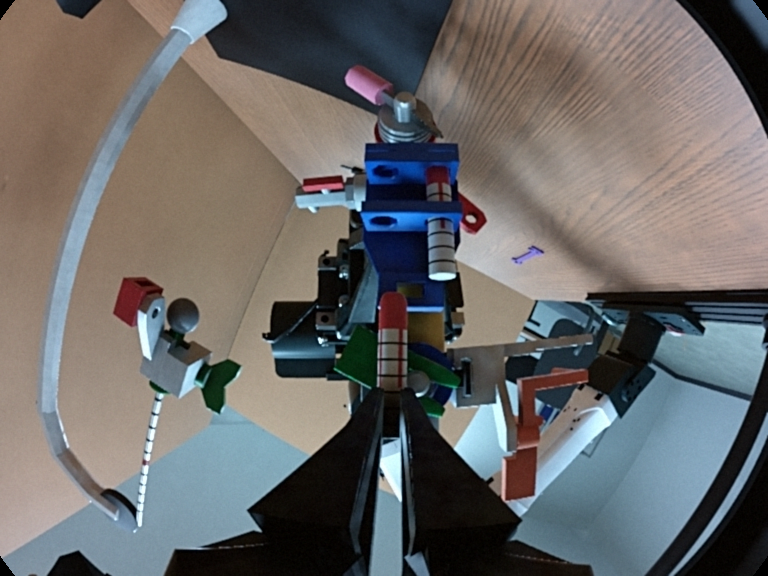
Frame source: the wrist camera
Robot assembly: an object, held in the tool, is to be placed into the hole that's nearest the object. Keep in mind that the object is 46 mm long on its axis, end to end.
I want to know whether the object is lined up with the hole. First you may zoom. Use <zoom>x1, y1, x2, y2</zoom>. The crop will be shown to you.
<zoom>260, 120, 540, 400</zoom>
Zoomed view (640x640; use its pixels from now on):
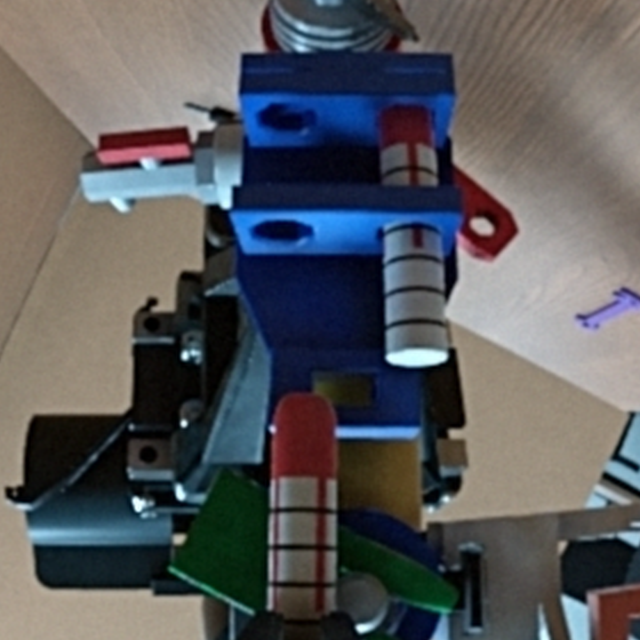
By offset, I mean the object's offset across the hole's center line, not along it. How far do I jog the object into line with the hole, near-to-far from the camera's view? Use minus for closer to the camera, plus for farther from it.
+4.5 mm
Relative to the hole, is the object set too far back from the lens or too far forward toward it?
Too far forward toward the lens, 4.5 mm.
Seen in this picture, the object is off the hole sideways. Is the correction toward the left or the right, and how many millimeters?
Toward the left, 3.7 mm
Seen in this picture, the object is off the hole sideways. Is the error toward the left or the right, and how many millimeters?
Toward the right, 3.7 mm
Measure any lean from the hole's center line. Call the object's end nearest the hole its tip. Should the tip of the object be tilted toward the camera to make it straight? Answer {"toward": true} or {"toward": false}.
{"toward": true}
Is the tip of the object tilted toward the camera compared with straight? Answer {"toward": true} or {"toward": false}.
{"toward": false}
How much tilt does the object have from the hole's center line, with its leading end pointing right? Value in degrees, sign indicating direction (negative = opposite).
0.2
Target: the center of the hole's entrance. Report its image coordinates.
[283, 232]
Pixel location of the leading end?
[305, 398]
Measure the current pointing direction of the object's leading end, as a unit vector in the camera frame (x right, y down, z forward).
[0.02, -0.97, 0.26]
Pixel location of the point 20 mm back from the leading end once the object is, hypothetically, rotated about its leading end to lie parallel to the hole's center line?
[303, 538]
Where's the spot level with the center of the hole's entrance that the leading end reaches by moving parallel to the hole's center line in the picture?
[307, 222]
